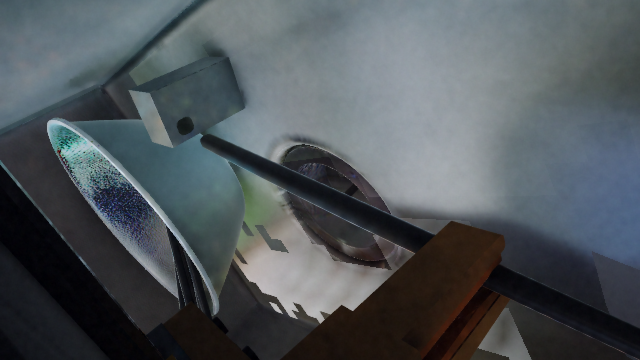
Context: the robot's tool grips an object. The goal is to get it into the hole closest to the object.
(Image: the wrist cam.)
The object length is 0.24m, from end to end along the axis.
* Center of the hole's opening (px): (185, 125)
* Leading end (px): (206, 140)
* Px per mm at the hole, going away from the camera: 1.5
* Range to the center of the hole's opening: 28.2 cm
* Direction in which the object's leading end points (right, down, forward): [-0.56, -0.24, 0.79]
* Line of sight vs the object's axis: 22°
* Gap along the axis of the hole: 27.9 mm
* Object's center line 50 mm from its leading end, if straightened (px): (263, 154)
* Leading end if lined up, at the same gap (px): (211, 131)
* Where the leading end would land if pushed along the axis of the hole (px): (181, 134)
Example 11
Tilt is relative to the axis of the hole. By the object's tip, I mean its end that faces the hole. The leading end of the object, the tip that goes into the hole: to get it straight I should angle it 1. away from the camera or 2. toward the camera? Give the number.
2
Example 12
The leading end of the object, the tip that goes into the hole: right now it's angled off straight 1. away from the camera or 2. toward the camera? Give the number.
1
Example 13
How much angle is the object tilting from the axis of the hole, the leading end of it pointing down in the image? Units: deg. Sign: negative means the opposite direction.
-4
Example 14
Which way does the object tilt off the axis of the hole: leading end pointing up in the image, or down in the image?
Up
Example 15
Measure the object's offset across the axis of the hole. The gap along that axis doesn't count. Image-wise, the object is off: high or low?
Low
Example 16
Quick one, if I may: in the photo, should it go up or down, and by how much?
Up, 5.5 mm
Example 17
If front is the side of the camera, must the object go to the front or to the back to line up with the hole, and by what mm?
To the back, 1.4 mm.
